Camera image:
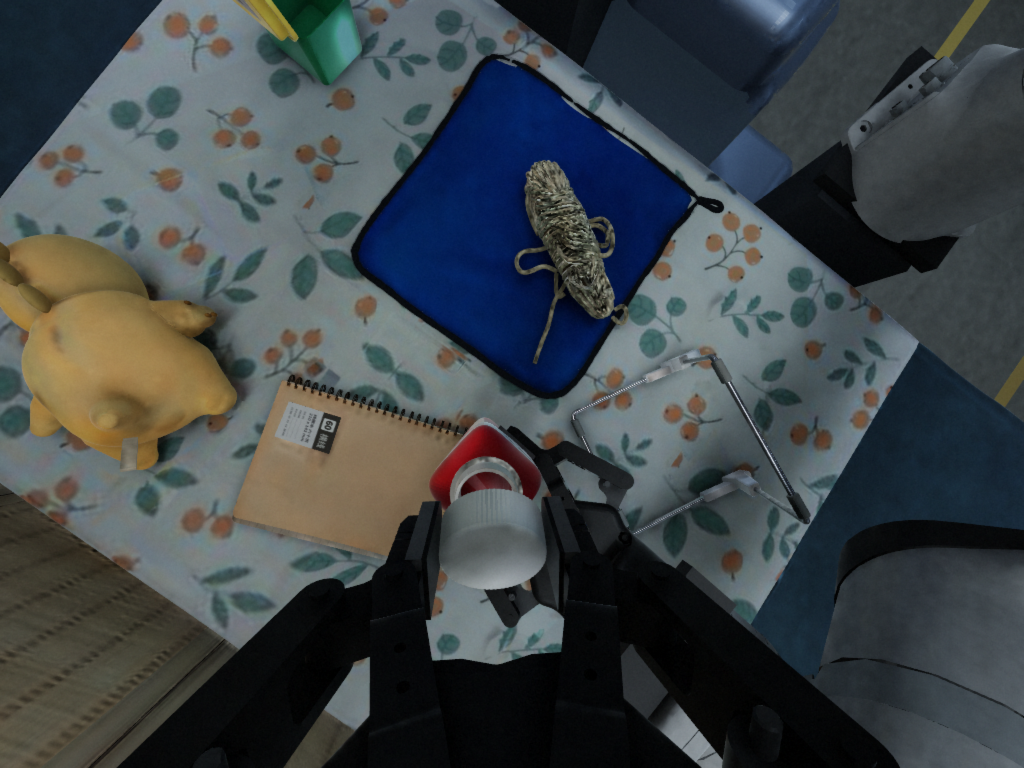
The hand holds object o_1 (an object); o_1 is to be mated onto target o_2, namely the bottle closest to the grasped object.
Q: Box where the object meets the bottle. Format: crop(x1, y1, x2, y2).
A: crop(390, 400, 600, 610)
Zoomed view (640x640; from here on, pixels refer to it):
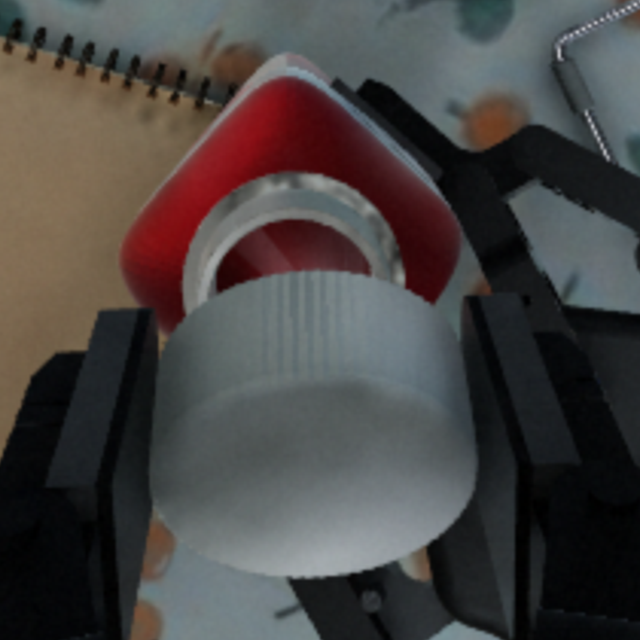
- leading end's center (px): (311, 375)
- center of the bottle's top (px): (294, 306)
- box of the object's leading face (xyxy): [157, 268, 464, 469]
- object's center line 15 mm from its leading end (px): (314, 477)
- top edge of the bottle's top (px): (294, 206)
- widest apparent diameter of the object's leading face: 308 px
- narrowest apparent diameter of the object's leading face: 201 px
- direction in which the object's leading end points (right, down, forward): [-0.06, -0.54, 0.84]
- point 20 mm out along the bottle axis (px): (295, 338)

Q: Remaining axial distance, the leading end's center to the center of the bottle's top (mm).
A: Can't tell exactly when looking along the axis: roughly 27 to 49 mm. A look from the side would settle it.
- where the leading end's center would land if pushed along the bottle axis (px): (305, 296)

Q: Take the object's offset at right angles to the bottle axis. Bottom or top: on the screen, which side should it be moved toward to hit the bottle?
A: bottom

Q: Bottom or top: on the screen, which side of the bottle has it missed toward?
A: top

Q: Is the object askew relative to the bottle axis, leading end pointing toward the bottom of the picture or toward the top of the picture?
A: up

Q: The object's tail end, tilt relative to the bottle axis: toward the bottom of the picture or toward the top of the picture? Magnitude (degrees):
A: down, 35°

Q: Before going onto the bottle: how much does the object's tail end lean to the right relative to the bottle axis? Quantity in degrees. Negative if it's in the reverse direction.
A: 0

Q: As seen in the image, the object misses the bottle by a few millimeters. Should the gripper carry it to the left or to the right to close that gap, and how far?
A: To the left, 2 mm
